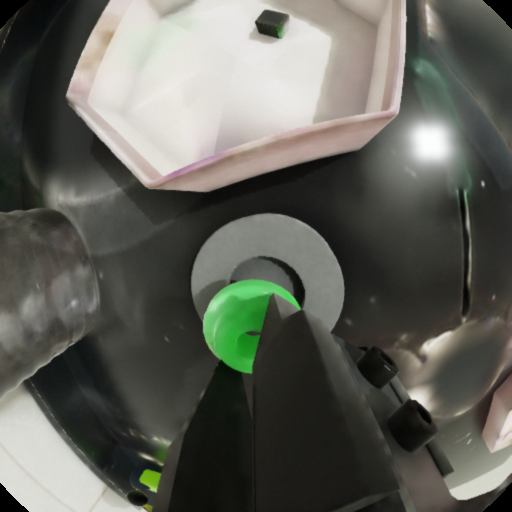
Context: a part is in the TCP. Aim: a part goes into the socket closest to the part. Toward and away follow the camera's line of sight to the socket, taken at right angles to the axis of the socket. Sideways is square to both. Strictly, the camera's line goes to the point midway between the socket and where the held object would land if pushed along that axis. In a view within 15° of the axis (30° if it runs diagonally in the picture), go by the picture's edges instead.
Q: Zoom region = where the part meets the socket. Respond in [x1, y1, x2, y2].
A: [160, 220, 350, 410]
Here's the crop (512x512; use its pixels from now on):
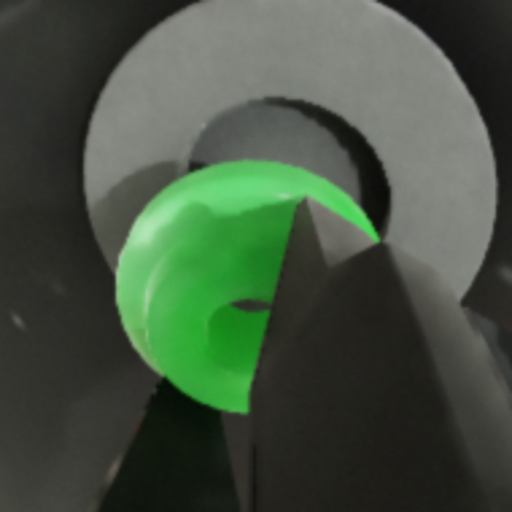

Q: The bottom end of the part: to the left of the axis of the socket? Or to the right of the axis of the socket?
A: Right

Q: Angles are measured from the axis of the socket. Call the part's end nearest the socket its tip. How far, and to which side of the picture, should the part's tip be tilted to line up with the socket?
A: 10° to the right

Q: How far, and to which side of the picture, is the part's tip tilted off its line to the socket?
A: 10° to the left

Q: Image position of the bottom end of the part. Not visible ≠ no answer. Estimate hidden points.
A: (253, 279)

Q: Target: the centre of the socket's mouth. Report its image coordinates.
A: (279, 205)

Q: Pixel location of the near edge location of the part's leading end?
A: (300, 165)

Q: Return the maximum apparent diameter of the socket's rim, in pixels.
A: 219 px

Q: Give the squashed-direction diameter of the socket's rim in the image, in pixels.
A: 199 px

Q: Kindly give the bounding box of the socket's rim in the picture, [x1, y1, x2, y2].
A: [173, 97, 391, 301]

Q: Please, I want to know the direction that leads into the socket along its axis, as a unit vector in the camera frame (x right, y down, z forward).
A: [0.19, -0.22, 0.96]

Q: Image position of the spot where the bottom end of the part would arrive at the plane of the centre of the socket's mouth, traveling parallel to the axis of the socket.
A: (282, 210)
